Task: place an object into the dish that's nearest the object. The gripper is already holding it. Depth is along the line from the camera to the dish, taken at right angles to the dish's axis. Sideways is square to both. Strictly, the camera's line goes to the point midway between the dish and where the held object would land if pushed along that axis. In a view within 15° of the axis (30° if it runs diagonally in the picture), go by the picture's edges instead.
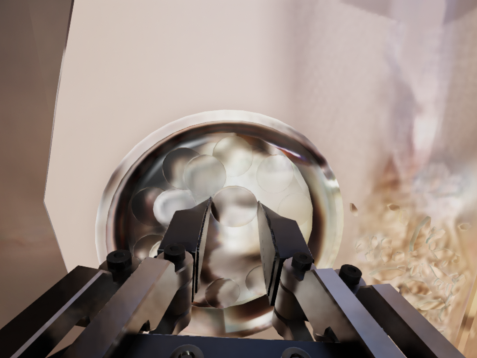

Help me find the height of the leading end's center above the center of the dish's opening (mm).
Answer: 14 mm
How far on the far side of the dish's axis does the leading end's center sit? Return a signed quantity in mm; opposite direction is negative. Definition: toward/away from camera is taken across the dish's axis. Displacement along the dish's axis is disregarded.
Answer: -24
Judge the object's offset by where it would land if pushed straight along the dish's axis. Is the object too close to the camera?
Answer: Yes.
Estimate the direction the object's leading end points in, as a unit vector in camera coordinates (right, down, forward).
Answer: [-0.05, -0.52, 0.85]
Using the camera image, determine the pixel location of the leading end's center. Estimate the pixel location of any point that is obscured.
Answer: (234, 206)
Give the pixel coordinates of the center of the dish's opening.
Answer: (232, 240)
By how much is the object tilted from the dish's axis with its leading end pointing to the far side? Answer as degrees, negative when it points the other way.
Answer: -9
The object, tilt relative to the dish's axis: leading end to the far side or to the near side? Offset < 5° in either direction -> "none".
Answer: near side
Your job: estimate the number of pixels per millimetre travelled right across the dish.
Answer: 1.7
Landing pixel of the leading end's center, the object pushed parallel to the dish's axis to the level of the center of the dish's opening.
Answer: (230, 199)
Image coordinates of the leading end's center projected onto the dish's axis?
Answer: (236, 250)
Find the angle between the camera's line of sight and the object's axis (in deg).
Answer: 31°
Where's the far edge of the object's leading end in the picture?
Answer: (243, 224)
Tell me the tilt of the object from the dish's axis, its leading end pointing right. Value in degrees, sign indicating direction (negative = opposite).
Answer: 14
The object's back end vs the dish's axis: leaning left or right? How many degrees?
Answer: left, 14°
